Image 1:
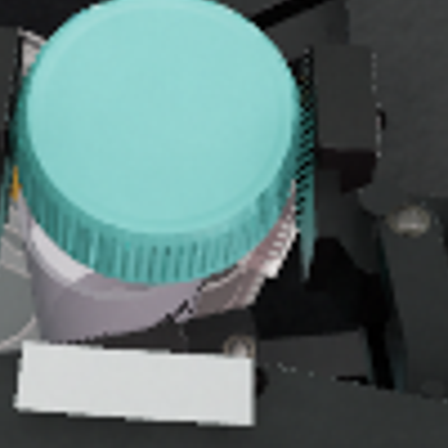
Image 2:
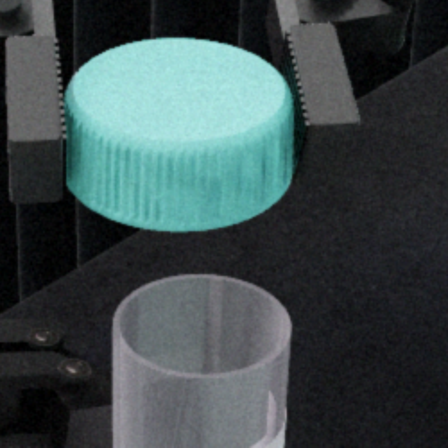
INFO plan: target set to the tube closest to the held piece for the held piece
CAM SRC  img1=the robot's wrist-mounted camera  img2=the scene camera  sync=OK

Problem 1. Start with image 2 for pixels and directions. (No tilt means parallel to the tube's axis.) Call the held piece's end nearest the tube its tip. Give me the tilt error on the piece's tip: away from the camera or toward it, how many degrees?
Away from the camera, 3°

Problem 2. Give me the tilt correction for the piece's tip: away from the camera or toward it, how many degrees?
Toward the camera, 3°

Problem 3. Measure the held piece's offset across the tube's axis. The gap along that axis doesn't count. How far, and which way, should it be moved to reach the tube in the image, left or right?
4.3 mm right

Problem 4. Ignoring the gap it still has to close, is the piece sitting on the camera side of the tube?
No
